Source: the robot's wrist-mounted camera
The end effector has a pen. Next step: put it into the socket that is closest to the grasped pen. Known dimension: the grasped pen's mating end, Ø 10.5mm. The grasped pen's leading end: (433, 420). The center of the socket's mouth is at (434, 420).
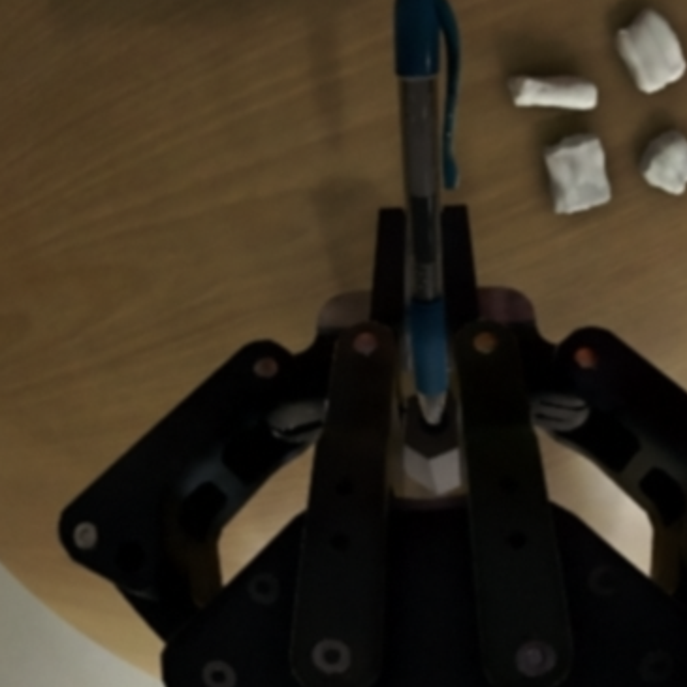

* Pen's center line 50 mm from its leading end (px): (429, 302)

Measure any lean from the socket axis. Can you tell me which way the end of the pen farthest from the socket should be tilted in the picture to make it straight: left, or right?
Left

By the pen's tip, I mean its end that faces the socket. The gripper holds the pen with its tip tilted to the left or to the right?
The tip is tilted to the left.
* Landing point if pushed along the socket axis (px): (435, 432)
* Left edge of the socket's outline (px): (418, 423)
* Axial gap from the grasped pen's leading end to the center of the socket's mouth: 10.8 mm

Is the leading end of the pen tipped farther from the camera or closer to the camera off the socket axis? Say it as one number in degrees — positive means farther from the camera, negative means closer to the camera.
-14

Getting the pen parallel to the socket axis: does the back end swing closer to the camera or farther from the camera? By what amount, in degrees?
Closer, 14 degrees

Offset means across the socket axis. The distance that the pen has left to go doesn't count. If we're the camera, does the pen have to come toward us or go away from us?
away from us
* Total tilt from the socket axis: 15 degrees
